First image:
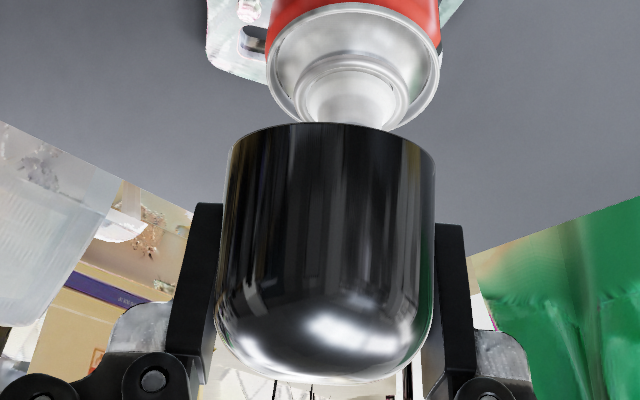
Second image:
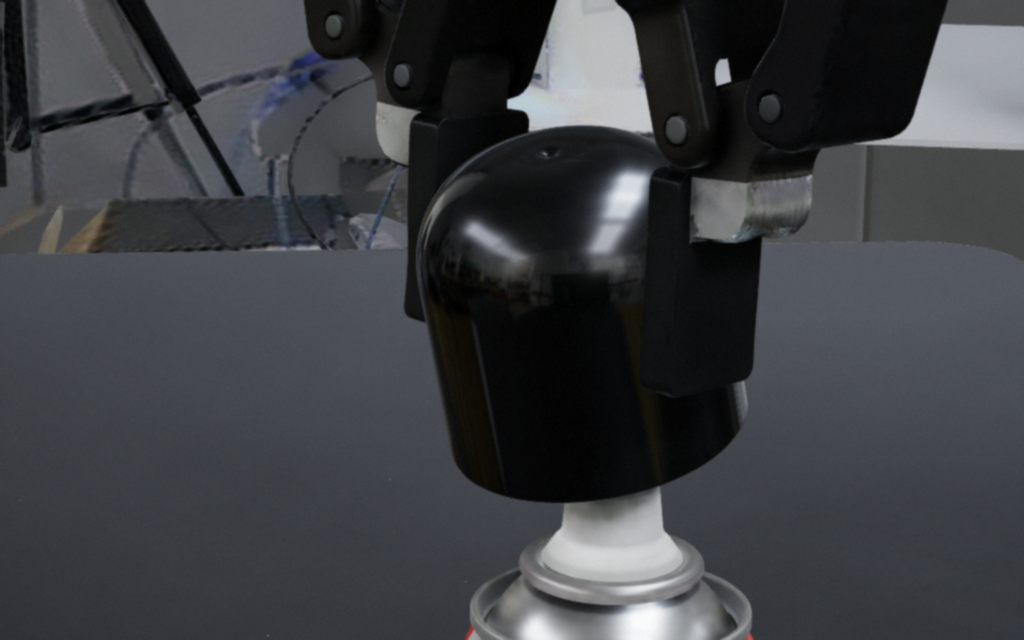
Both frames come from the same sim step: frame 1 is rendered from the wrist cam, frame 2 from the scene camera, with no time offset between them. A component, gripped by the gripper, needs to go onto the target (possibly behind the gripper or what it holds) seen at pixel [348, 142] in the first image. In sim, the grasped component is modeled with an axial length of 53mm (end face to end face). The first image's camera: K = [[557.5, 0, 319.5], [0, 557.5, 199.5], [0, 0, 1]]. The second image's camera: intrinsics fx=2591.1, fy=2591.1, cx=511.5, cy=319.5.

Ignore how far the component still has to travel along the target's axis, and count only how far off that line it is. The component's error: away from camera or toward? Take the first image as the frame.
Toward the camera.

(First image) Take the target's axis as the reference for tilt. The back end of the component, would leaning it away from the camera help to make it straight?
No

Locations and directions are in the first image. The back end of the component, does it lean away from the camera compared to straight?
Yes

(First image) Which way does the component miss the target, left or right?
left

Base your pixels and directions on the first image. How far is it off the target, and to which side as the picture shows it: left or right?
4.2 mm to the left

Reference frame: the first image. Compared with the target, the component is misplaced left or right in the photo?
Left
